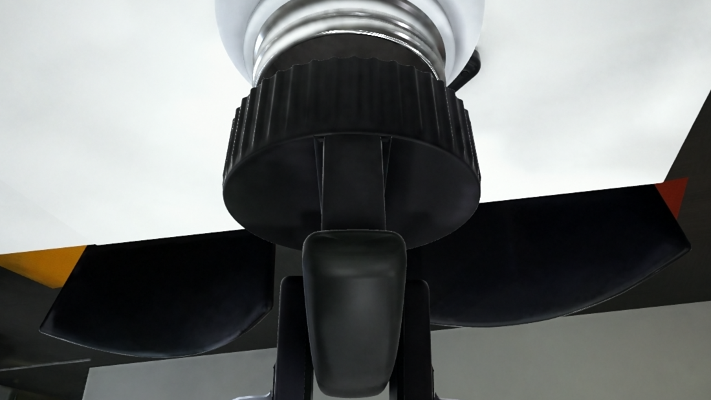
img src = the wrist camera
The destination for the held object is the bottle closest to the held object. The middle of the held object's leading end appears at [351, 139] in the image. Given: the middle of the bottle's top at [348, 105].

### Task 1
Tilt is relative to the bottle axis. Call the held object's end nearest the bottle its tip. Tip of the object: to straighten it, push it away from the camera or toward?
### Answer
Away
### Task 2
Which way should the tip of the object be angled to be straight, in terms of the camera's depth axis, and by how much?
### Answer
Away from the camera, 3°
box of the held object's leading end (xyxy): [232, 54, 470, 196]
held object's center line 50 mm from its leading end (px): [352, 307]
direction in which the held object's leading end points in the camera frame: [0.00, -0.88, 0.47]
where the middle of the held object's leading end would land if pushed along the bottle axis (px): [351, 104]
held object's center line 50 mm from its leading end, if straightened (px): [350, 304]
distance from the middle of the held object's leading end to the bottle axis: 1.1 mm
